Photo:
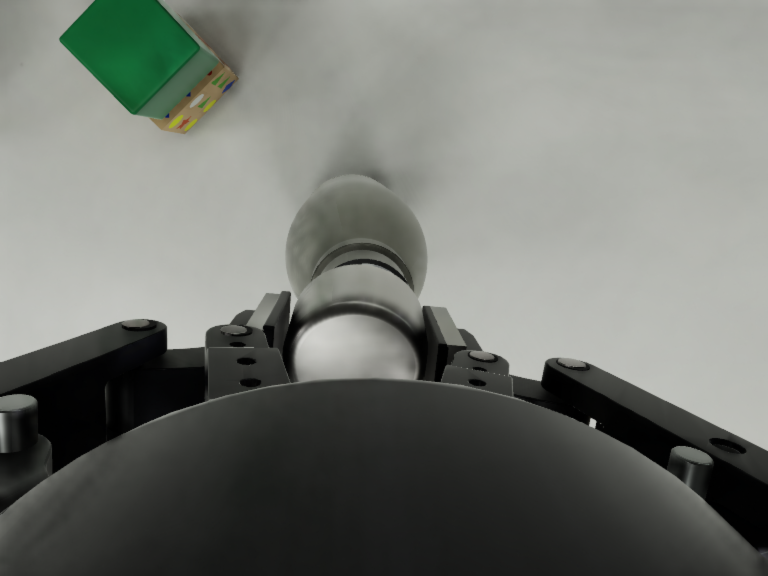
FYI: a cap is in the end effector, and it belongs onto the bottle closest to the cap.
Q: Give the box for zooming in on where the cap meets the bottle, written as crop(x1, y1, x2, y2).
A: crop(260, 250, 460, 450)
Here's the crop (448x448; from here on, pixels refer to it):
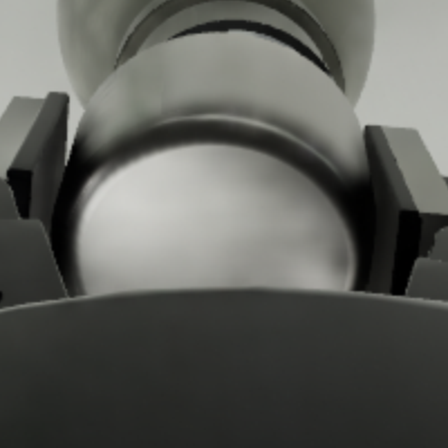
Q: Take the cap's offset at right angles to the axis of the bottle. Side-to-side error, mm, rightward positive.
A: -2.1 mm
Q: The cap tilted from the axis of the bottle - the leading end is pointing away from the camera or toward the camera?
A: toward
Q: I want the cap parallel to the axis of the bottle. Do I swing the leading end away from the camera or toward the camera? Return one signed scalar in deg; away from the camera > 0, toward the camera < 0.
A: 10
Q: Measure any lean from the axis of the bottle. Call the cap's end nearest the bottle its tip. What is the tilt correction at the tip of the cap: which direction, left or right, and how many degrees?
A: Left, 4°
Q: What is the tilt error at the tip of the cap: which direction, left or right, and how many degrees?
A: Right, 4°
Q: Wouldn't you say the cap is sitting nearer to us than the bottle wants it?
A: No
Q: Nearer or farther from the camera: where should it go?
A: nearer
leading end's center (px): [220, 164]
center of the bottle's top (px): [232, 131]
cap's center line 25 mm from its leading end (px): [215, 260]
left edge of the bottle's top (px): [117, 142]
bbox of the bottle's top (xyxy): [119, 20, 344, 238]
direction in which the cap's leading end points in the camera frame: [-0.02, -0.39, 0.92]
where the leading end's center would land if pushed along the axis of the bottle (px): [218, 146]
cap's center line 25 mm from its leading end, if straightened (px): [225, 224]
